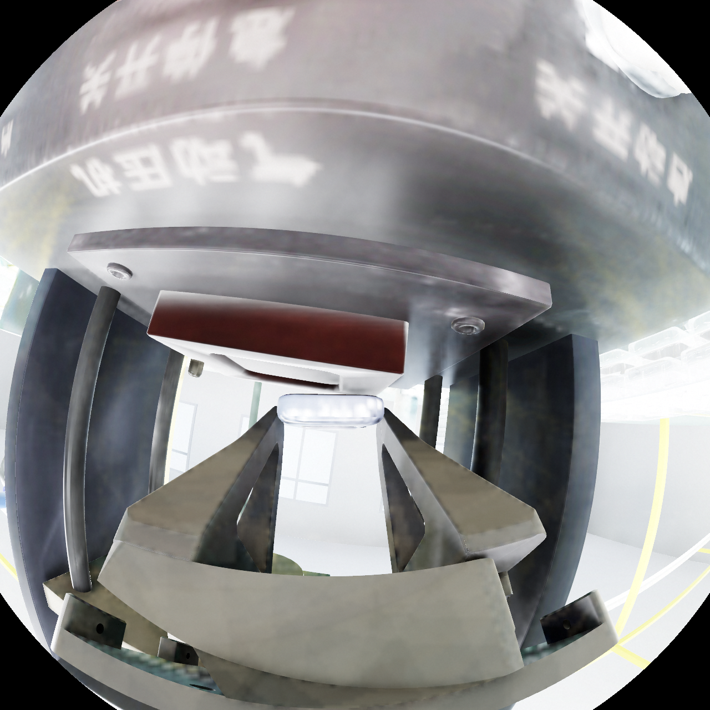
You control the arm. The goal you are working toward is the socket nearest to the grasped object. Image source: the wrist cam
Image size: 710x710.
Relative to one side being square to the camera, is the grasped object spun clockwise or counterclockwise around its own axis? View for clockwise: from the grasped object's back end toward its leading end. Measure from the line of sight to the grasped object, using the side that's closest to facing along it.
Clockwise

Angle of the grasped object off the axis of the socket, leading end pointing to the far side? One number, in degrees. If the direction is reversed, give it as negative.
3

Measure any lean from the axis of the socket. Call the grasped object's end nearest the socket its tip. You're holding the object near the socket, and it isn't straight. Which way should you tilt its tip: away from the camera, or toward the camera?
toward

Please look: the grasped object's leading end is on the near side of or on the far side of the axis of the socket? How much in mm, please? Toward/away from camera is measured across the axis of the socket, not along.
Can't tell exactly from this view: somewhere between 4.0 mm to the near side and 6.0 mm to the far side. A closer look or another angle would help.

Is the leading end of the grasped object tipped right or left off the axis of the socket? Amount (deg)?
Left, 8 degrees

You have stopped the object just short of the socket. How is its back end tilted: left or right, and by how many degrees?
Right, 8°

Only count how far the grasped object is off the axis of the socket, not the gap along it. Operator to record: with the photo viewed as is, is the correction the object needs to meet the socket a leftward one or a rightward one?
Leftward
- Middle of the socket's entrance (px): (282, 376)
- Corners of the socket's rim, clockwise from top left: (200, 350), (344, 374), (341, 392), (245, 377)
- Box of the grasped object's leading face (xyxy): [274, 391, 388, 407]
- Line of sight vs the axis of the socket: 82 degrees
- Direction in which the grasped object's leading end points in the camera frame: [0.00, -0.96, 0.28]
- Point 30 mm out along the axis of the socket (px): (270, 451)
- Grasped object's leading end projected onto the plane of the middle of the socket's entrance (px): (332, 386)
